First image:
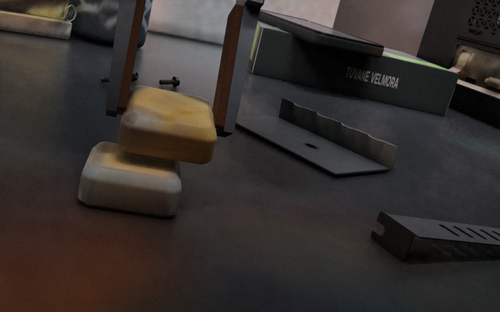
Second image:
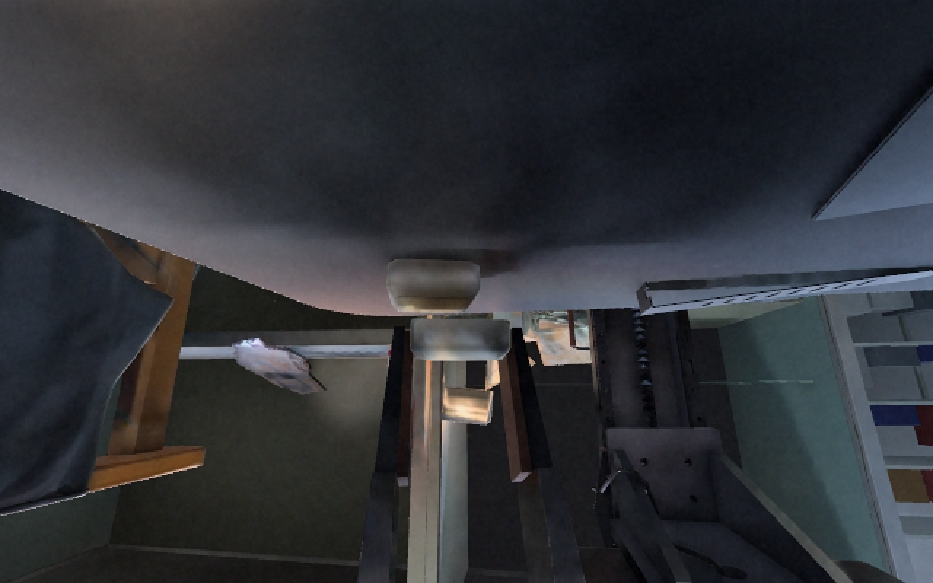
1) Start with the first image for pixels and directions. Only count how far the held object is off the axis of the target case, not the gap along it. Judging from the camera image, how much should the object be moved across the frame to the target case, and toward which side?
8.8 mm toward the left
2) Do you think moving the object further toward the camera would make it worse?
No
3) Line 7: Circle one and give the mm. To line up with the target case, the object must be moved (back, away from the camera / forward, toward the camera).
Forward, toward the camera, 9.5 mm
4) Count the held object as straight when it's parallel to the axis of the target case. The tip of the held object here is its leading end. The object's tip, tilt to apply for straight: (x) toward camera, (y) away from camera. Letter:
x
